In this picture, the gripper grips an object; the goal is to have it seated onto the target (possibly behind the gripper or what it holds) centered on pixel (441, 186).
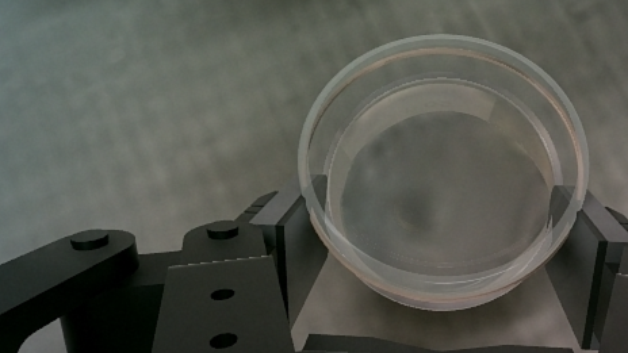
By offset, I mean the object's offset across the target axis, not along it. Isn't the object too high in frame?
Yes
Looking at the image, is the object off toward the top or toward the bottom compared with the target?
It's off toward the top of the image.
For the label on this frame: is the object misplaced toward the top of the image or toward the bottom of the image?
Top
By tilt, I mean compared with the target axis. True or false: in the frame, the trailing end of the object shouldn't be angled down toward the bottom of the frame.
False
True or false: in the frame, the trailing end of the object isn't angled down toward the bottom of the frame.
True
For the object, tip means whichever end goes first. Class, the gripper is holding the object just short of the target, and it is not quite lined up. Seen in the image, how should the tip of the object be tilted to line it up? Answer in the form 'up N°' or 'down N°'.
up 15°
